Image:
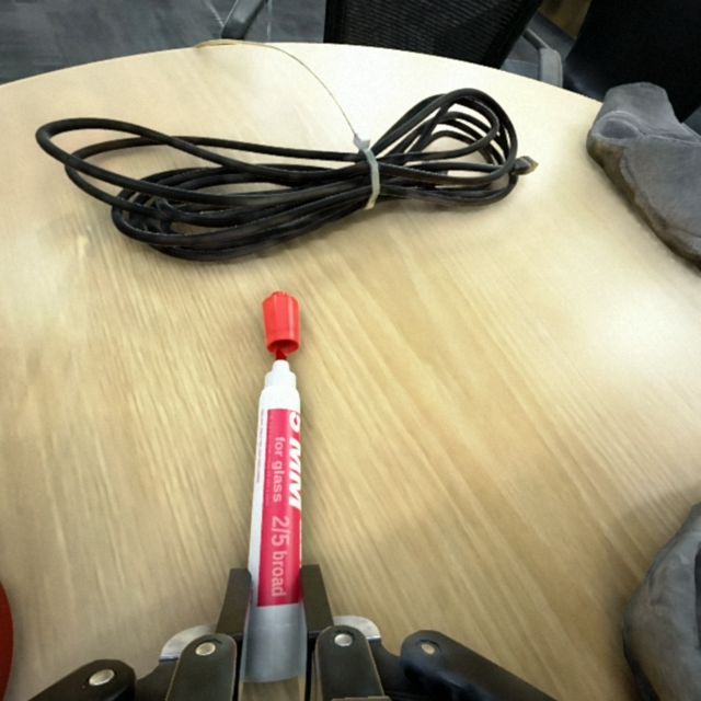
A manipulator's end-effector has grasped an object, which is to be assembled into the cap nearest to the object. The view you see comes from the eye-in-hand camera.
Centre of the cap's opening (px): [283, 347]
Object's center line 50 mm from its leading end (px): [276, 463]
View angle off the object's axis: 58°
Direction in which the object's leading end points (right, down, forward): [-0.07, -0.85, 0.52]
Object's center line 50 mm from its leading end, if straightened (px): [287, 463]
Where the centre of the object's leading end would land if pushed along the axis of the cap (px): [279, 344]
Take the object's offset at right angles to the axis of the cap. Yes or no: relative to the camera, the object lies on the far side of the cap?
No
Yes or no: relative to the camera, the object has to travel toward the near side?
No
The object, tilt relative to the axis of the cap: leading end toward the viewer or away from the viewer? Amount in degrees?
Away, 2°
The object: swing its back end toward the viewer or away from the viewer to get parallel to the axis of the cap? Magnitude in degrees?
Away, 2°
